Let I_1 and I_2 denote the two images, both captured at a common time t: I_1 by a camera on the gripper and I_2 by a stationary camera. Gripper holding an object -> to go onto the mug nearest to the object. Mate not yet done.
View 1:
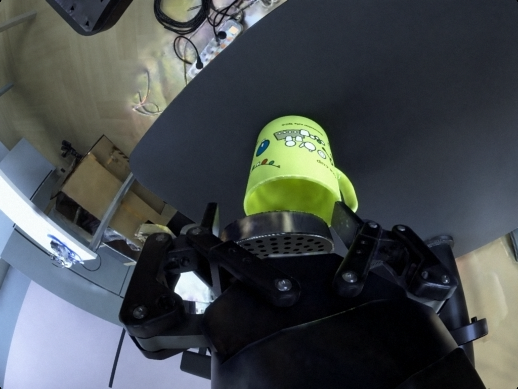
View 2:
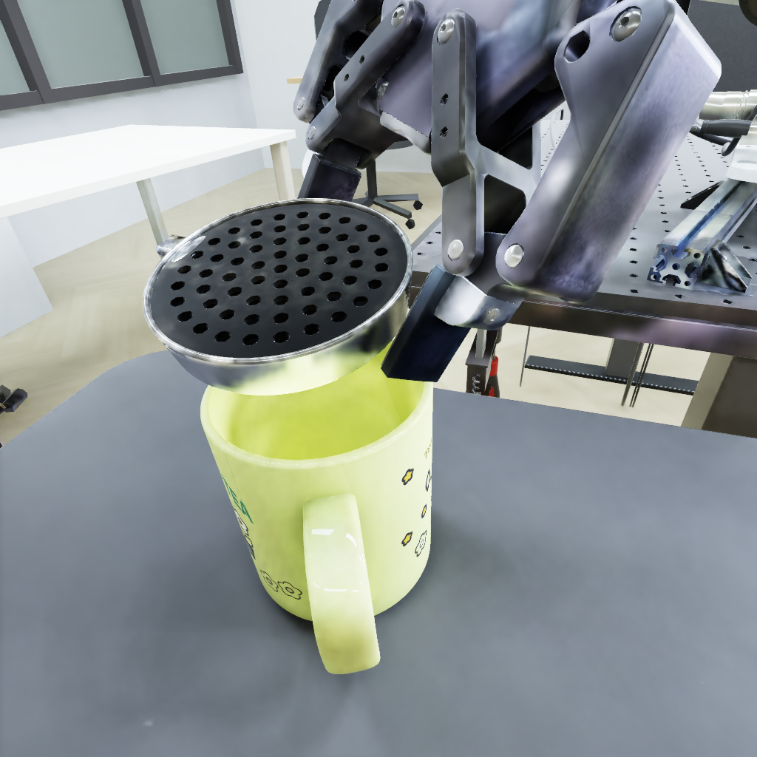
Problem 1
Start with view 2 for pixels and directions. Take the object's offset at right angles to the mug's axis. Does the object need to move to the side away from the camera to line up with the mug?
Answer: No

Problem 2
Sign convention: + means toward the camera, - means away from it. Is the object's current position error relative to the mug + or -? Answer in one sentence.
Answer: The error is -.

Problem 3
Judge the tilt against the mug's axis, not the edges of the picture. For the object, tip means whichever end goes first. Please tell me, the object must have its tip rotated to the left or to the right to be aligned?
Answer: To the left.

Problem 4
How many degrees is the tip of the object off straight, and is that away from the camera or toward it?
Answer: 11°, away from the camera

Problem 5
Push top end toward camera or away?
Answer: away

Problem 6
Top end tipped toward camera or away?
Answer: toward

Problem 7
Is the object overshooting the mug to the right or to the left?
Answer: left

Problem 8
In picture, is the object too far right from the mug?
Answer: No
